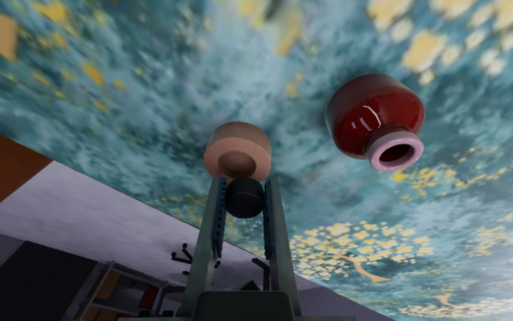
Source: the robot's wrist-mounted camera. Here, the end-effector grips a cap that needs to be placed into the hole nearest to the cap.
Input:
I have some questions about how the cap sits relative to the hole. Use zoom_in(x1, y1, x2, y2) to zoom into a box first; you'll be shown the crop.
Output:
zoom_in(170, 110, 280, 220)
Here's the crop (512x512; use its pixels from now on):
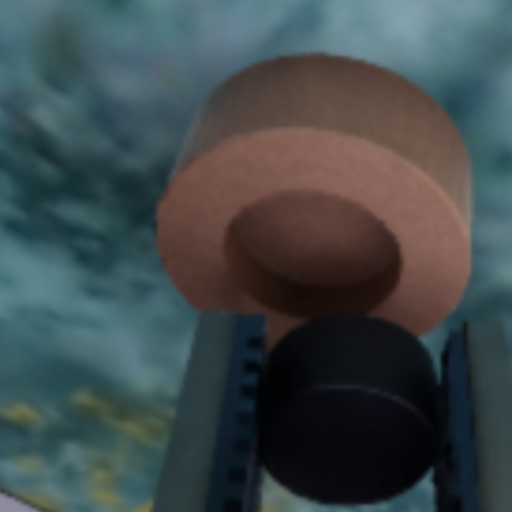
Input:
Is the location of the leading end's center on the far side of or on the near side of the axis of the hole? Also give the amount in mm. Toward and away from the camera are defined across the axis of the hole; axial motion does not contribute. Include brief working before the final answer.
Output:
Leading end at [350, 379], hole at [312, 260]
Gap along the axis ≈ 19.0 mm
Pushed straight in, it lands at [362, 287]
Its miss has a component of 19.4 px to the far side
Scale that way ≈ 4.3 px/mm
Offset = 19.4 / 4.3 = 4.5 mm
=> Far side, 4.5 mm
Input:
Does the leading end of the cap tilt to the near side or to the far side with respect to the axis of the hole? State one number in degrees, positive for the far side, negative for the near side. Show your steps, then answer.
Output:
Leading end at [350, 379]
10 mm back along its center line: [348, 429]
If it were straight, that would be at [342, 435]
The difference has a component of 5.9 px to the near side
At about 4.16 px/mm, that's 5.9 / 4.16 = 1.4 mm
Its back end leans asin(1.4 / 10) = 8° that way, so its leading end points to the far side
=> 8
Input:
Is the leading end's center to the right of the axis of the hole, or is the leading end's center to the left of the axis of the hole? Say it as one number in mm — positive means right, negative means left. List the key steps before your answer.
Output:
Leading end at [350, 379], hole at [312, 260]
Gap along the axis ≈ 19.0 mm
Pushed straight in, it lands at [362, 287]
Its miss has a component of 54.1 px right
Scale that way ≈ 6.14 px/mm
Offset = 54.1 / 6.14 = 8.8 mm
=> 8.8
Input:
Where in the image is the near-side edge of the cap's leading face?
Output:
[362, 312]
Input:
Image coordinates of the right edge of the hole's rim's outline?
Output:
[401, 274]
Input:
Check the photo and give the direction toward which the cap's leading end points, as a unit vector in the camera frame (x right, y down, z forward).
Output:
[-0.03, -0.57, 0.82]
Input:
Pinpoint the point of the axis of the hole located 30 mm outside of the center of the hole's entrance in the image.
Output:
[281, 412]
